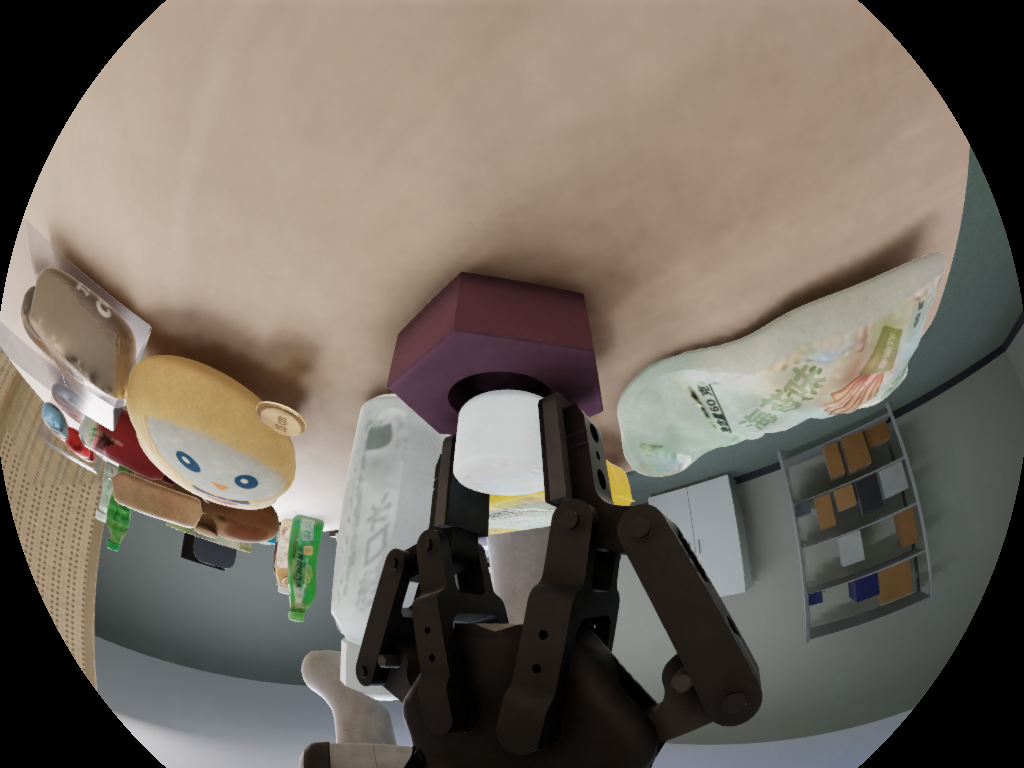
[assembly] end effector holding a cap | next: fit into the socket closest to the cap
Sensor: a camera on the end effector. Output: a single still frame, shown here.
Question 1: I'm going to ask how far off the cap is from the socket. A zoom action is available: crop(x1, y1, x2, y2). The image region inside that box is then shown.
crop(380, 310, 620, 550)
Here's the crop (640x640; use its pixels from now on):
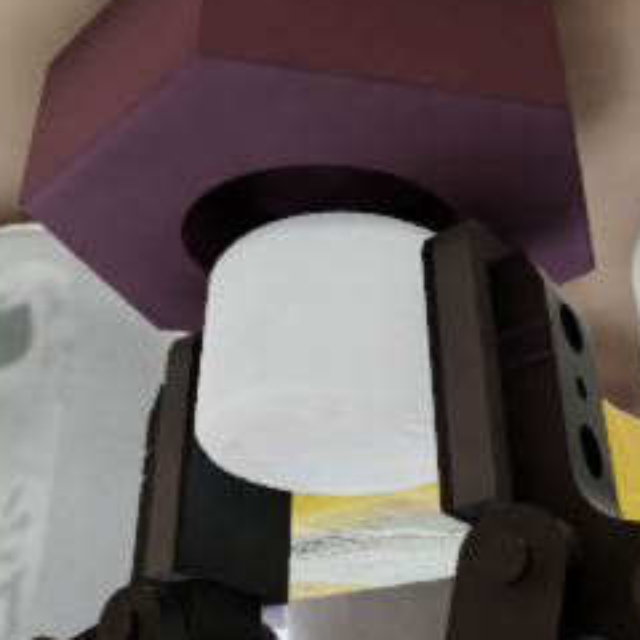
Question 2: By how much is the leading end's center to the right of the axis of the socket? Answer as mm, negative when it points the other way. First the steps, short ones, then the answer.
Leading end at (343, 286), socket at (321, 242)
Gap along the axis ≈ 3.6 mm
Pushed straight in, it lands at (343, 264)
Its miss has a component of 22.1 px to the right
Scale that way ≈ 7.14 px/mm
Offset = 22.1 / 7.14 = 3.1 mm
So: 3.1
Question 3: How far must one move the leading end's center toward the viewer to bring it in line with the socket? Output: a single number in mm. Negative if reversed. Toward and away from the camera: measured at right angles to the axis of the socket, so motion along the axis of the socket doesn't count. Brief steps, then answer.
Leading end at (343, 286), socket at (321, 242)
Gap along the axis ≈ 3.6 mm
Pushed straight in, it lands at (343, 264)
Its miss has a component of 20.9 px away from the viewer
Scale that way ≈ 3.4 px/mm
Offset = 20.9 / 3.4 = 6.1 mm
So: 6.1
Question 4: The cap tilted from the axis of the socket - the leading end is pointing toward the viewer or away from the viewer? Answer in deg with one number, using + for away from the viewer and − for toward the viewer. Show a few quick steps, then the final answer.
Leading end at (343, 286)
20 mm back along its center line: (341, 417)
If it were straight, that would be at (343, 421)
The difference has a component of 4.1 px toward the viewer
At about 2.4 px/mm, that's 4.1 / 2.4 = 1.7 mm
Its tail end leans asin(1.7 / 20) = 5° that way, so its leading end points away from the viewer
So: 5
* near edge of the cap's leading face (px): (345, 208)
